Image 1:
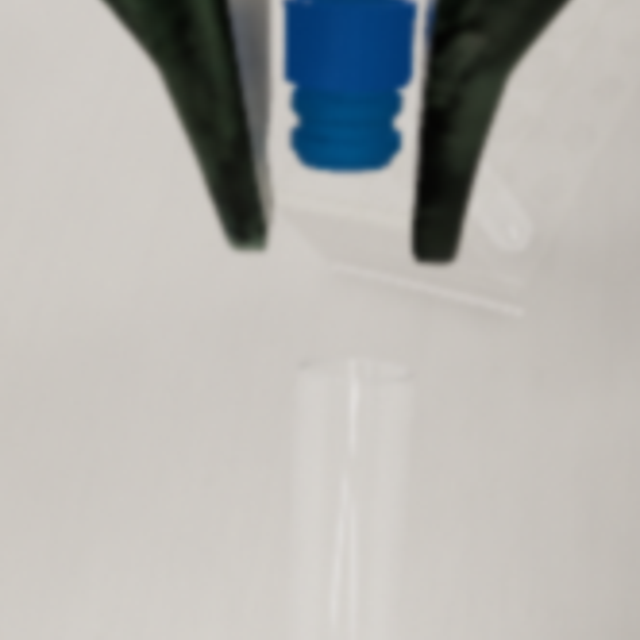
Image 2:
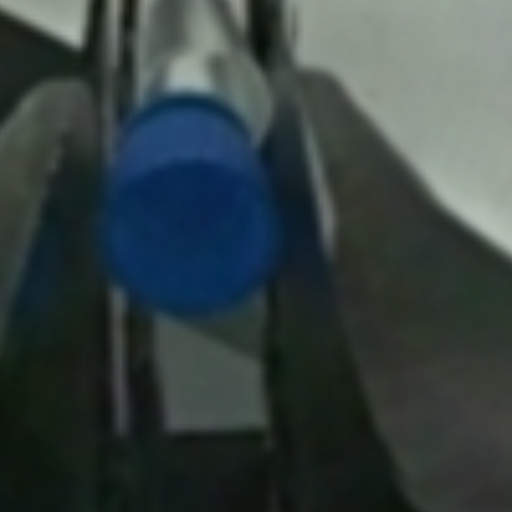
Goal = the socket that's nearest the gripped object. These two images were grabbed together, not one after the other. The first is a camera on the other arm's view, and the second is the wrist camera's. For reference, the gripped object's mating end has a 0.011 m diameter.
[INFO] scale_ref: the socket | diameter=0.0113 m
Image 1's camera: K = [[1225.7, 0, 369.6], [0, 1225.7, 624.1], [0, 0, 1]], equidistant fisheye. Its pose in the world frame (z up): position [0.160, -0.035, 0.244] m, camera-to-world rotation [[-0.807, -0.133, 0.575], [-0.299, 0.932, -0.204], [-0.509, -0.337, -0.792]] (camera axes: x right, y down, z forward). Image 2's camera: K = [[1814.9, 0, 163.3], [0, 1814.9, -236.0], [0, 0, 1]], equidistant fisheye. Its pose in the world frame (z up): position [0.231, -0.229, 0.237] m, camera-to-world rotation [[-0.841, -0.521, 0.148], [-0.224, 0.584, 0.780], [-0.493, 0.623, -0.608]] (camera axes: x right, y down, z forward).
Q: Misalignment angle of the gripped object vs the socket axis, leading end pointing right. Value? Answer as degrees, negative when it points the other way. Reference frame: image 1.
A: +1
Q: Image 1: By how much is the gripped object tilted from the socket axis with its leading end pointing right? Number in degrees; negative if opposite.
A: +1
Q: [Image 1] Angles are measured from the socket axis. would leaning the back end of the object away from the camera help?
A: yes
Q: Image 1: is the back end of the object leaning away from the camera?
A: no
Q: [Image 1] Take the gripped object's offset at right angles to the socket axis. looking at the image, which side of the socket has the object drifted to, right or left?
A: left
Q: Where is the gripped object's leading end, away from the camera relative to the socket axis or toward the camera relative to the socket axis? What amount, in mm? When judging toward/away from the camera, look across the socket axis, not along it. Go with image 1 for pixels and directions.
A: Away, 0.4 mm
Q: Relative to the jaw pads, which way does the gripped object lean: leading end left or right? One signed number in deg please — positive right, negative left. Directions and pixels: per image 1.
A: -1
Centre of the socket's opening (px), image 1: [355, 369]
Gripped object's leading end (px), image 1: [344, 160]
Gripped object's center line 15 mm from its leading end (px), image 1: [349, 14]
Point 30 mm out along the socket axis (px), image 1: [369, 76]
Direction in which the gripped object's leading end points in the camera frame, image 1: [-0.04, 0.81, 0.59]
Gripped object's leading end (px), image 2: [184, 145]
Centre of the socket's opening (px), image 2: [204, 107]
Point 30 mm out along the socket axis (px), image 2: [214, 169]
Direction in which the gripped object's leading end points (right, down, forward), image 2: [-0.01, -0.21, 0.98]
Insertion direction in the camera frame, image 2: [0.00, 0.03, 1.00]
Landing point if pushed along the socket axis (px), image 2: [181, 104]
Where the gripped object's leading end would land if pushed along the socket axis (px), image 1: [335, 367]
